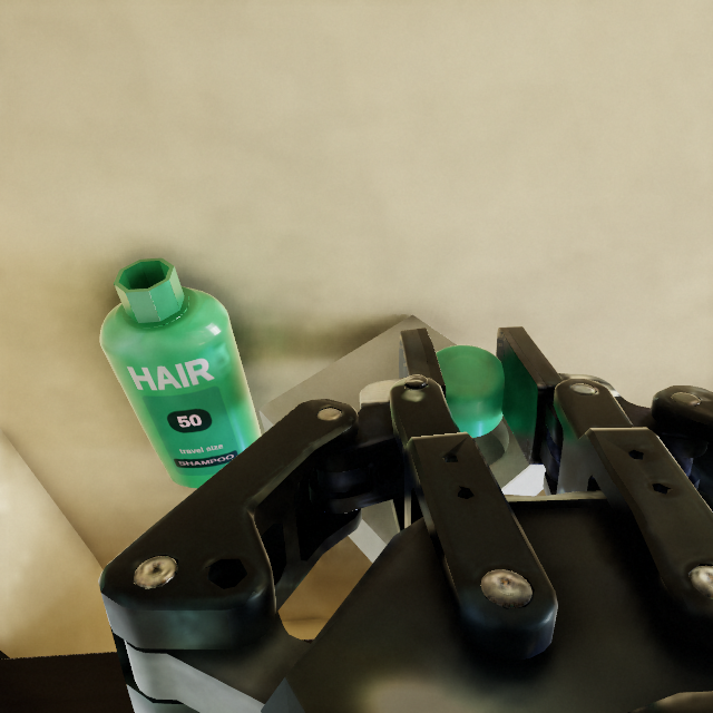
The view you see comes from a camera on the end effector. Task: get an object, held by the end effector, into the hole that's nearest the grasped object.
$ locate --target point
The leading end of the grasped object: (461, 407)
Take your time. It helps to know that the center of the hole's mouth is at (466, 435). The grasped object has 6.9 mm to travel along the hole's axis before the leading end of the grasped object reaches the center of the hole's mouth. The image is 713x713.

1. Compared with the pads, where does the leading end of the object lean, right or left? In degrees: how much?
Right, 3°

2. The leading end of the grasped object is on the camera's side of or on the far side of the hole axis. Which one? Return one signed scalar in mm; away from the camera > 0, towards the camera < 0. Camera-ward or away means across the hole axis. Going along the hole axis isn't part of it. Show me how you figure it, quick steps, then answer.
Leading end at (461, 407), hole at (466, 435)
Gap along the axis ≈ 6.9 mm
Pushed straight in, it lands at (460, 422)
Its miss has a component of 11.4 px away from the camera
Scale that way ≈ 2.66 px/mm
Offset = 11.4 / 2.66 = 4.3 mm
Answer: 4.3

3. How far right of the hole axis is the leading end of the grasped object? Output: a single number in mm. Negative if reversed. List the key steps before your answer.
Leading end at (461, 407), hole at (466, 435)
Gap along the axis ≈ 6.9 mm
Pushed straight in, it lands at (460, 422)
Its miss has a component of 6.7 px left
Scale that way ≈ 3.46 px/mm
Offset = 6.7 / 3.46 = 1.9 mm
Answer: -1.9
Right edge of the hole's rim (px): (509, 439)
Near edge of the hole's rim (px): (463, 469)
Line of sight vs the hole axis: 39°
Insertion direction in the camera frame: [0.07, 0.72, 0.69]
